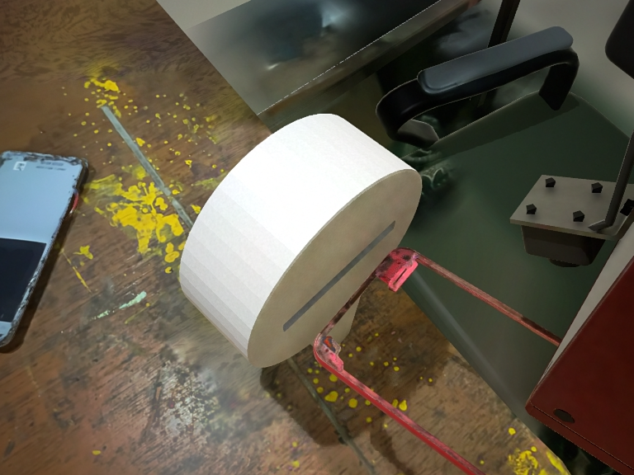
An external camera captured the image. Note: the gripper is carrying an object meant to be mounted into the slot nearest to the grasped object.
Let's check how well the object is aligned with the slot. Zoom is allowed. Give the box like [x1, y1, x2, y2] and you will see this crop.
[210, 95, 590, 475]
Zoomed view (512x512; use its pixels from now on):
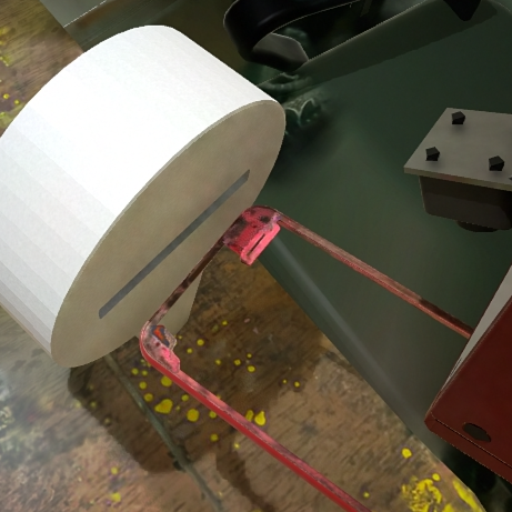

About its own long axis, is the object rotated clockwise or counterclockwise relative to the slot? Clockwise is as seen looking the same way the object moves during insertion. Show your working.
Across its leading end, its midline runs from (136, 336) to (247, 207)
Matched to the slot, that would run from (136, 339) to (248, 202)
So it's rolled about 5° clockwise
So: Clockwise

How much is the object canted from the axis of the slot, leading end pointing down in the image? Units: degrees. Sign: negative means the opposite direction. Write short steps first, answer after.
Leading end at (195, 267)
50 mm back along its center line: (318, 350)
If it were straight, that would be at (307, 365)
The difference has a component of 18.7 px up in the image
At about 3.05 px/mm, that's 18.7 / 3.05 = 6.1 mm
Its back end leans asin(6.1 / 50) = 7° that way, so its leading end points down in the image
So: 7

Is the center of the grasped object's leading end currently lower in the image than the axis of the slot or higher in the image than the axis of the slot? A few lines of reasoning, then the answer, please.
Leading end at (195, 267), slot at (178, 240)
Gap along the axis ≈ 11.3 mm
Pushed straight in, it lands at (172, 247)
Its miss has a component of 9.0 px down in the image
Scale that way ≈ 2.79 px/mm
Offset = 9.0 / 2.79 = 3.2 mm
So: Lower

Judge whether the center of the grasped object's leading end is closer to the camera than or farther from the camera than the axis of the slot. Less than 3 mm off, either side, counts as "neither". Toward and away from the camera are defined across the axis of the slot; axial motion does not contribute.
neither
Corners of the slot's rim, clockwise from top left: (97, 311), (250, 167), (247, 179), (99, 320)
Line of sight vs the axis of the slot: 74 degrees
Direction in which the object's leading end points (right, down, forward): [-0.78, -0.50, 0.37]
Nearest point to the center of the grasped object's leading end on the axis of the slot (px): (201, 260)
